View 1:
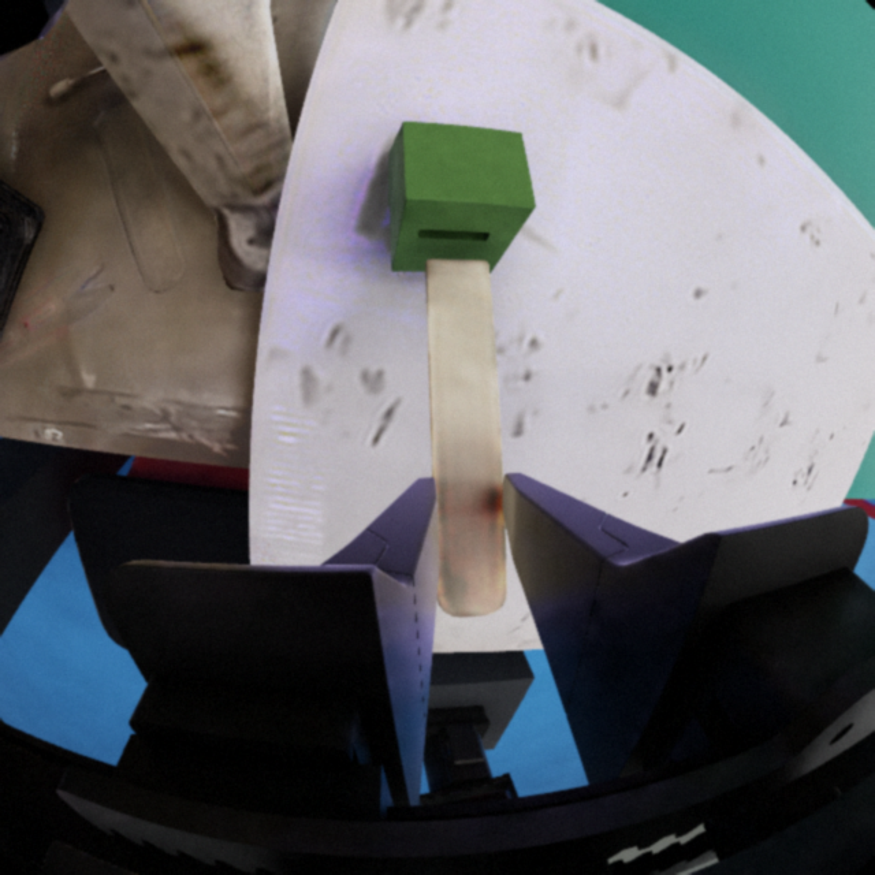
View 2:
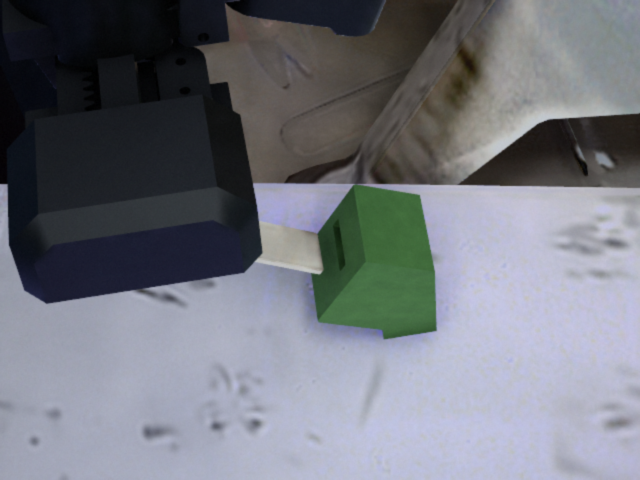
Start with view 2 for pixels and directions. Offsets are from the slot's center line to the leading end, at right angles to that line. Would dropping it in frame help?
No
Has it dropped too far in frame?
Yes
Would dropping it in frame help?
No
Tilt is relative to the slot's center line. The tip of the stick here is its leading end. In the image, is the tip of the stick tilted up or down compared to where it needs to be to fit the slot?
down
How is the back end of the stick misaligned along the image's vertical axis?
Tilted up
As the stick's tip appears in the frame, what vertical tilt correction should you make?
Tip tilted up
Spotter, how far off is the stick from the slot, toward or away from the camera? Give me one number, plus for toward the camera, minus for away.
-3.1 mm
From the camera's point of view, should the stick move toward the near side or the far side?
Toward the near side.
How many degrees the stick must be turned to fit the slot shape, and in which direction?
5° clockwise
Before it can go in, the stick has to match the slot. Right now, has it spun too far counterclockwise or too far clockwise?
counterclockwise
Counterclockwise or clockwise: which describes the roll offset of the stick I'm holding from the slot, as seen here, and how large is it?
Counterclockwise, 5°.
